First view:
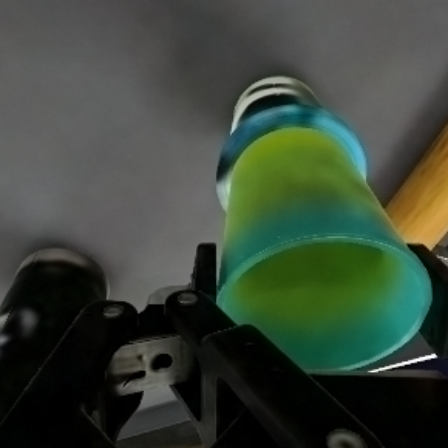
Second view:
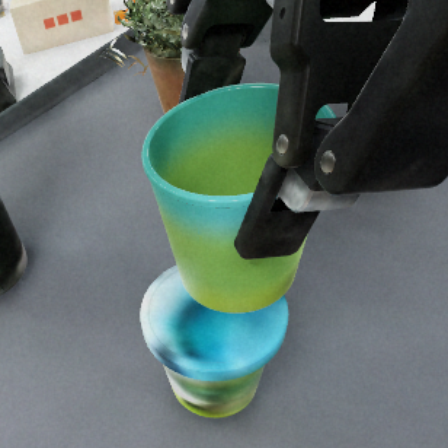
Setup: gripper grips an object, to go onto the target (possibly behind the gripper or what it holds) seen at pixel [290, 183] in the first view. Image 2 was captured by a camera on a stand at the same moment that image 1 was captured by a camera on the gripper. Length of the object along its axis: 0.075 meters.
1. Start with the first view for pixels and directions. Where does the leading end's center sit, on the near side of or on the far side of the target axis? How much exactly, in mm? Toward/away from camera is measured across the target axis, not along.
Near side, 14.4 mm

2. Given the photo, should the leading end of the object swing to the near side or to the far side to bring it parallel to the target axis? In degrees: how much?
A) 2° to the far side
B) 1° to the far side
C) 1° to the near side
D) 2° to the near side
A
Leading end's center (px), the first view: (290, 178)
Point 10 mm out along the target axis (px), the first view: (293, 195)
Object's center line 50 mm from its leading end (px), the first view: (307, 259)
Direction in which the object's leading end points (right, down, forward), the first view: [0.02, -0.64, 0.77]
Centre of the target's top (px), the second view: (211, 308)
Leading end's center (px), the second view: (236, 271)
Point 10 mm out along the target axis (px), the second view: (210, 296)
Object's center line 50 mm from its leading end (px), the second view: (234, 190)
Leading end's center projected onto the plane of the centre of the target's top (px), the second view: (235, 294)
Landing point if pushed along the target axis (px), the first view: (285, 158)
